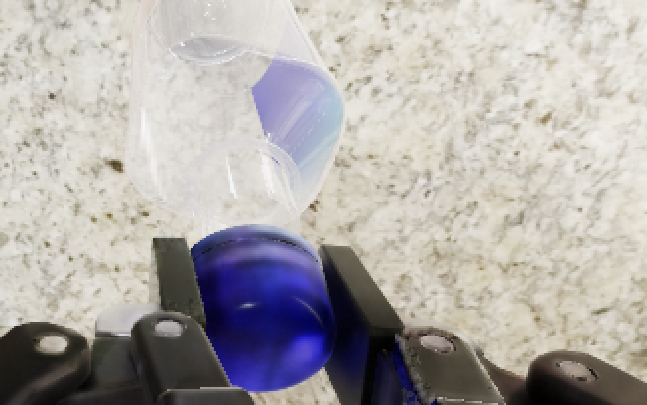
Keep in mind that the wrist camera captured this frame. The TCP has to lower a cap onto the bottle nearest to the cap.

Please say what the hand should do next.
Swing the cap's rear end 9° closer to the camera, pivoting on its leading end. Move the cap 3 mm right and 12 mm farther from the camera. Then push it straight on.
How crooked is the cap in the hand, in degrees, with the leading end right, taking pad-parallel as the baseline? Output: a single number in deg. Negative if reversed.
0
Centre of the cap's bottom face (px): (248, 276)
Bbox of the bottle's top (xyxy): [201, 188, 301, 270]
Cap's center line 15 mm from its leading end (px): (258, 332)
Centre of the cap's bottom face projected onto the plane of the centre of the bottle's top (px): (233, 192)
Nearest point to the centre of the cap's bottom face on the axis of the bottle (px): (269, 319)
